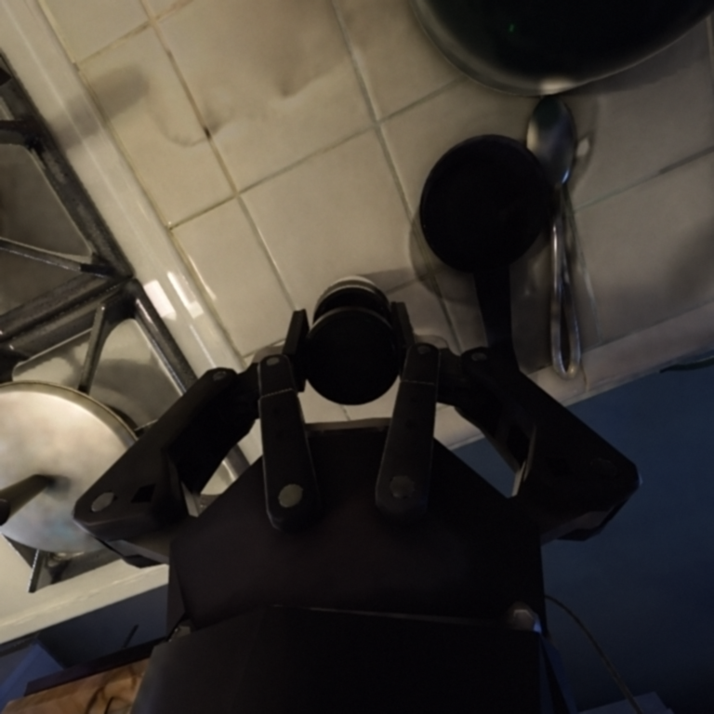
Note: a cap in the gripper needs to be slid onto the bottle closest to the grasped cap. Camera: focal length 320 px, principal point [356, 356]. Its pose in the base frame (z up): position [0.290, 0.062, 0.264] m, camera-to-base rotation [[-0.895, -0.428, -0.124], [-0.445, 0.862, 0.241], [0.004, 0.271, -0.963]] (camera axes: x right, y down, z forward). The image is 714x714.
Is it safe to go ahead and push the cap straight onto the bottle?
Not yet. Swing the cap's rear end 2.3 degrees up in the image, pivoting on its leading end. Shift the cap 10 mm up in the image. Then push it straight on.

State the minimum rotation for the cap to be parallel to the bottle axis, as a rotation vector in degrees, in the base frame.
[2, 1, 0]

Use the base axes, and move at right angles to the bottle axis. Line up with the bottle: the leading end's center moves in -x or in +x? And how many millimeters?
4 mm +x

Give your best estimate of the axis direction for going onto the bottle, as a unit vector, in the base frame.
[0.00, 0.00, -1.00]

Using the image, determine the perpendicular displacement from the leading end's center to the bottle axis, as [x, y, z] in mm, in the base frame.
[4.3, -9.5, 0.0]

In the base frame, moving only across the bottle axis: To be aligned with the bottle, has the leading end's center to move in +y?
no

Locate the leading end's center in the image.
[351, 351]

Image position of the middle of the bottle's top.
[352, 327]

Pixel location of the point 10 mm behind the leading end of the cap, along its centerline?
[351, 358]

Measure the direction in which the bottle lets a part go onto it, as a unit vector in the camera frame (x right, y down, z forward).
[0.00, -0.27, 0.96]

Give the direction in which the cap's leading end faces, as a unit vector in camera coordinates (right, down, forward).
[0.00, -0.31, 0.95]

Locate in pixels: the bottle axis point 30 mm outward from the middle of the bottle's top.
[352, 341]

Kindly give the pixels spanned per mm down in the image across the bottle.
2.0

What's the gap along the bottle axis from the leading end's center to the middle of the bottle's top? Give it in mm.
Unclear when looking along the axis: roughly 0 to 17 mm. A side view would help.

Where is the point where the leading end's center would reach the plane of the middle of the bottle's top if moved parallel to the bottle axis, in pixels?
[352, 348]

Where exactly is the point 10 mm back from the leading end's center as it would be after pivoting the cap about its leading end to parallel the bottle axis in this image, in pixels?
[351, 357]

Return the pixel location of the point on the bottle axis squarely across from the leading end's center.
[352, 330]
